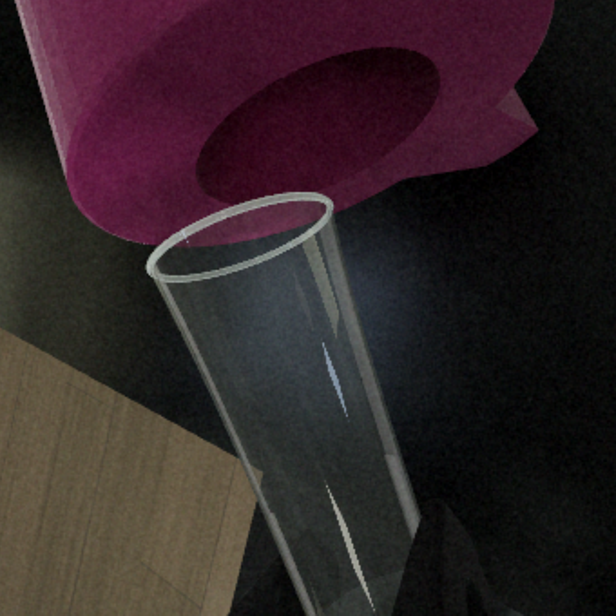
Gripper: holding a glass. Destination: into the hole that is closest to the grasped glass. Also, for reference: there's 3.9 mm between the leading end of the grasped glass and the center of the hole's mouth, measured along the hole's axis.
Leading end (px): [242, 238]
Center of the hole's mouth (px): [319, 140]
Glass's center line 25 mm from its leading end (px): [277, 333]
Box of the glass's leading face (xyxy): [145, 190, 332, 277]
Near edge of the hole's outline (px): [308, 64]
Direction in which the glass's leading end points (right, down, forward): [-0.36, -0.91, 0.23]
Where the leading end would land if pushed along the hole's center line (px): [237, 224]
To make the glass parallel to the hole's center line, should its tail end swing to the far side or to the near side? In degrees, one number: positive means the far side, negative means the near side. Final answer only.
-3
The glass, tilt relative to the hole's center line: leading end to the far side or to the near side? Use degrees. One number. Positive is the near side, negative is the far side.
3
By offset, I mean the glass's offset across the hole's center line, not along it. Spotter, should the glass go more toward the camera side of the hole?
Yes
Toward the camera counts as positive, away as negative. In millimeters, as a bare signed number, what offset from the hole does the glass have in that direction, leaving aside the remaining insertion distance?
-26.0
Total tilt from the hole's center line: 3 degrees
